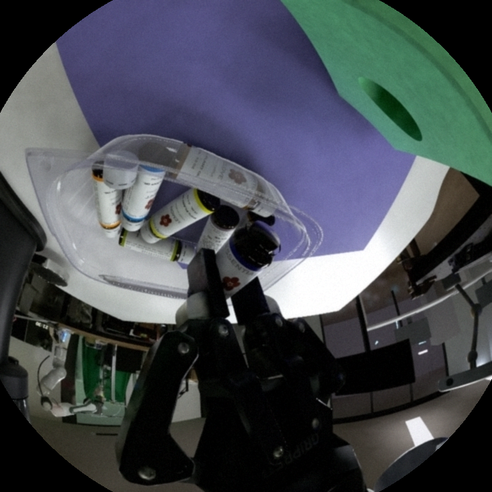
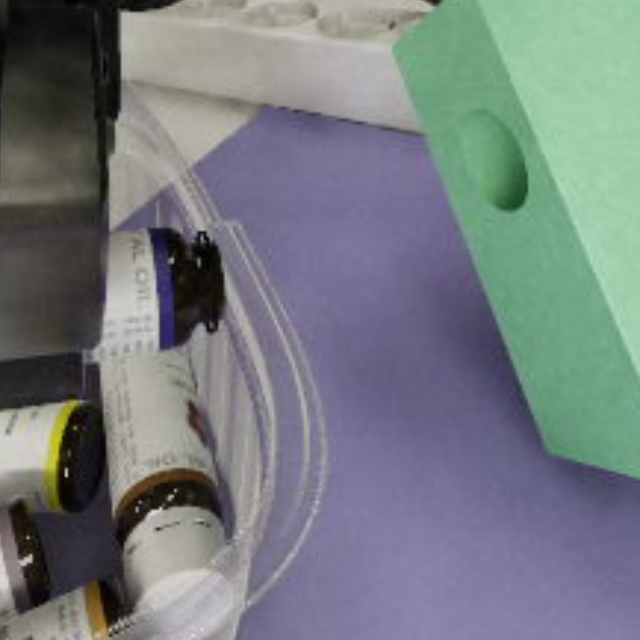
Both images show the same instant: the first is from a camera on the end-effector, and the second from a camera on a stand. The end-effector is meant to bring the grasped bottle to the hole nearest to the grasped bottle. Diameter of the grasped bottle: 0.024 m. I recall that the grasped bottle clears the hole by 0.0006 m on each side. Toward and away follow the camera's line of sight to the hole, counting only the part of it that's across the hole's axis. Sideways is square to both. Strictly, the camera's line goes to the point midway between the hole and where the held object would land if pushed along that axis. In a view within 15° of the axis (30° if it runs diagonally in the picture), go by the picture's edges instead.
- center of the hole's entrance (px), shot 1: (390,108)
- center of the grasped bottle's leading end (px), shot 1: (267,233)
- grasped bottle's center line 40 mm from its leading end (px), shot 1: (223,276)
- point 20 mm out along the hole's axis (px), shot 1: (349,150)
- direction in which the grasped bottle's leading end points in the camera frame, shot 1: [0.57, -0.59, -0.57]
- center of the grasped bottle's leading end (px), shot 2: (217,279)
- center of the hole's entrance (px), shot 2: (492,159)
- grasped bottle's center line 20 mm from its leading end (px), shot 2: (121,293)
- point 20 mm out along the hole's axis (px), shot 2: (420,183)
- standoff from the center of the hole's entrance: 71.5 mm
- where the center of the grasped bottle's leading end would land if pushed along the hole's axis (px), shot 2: (503,183)
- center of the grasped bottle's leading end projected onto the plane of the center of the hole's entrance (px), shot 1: (389,112)
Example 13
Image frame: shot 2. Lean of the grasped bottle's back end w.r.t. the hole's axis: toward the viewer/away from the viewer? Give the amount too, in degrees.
0°
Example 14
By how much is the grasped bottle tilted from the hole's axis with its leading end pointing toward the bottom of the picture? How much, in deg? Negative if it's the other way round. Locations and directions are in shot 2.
10
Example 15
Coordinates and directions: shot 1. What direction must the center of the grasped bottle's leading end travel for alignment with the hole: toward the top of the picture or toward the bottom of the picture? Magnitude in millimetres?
up, 0.4 mm
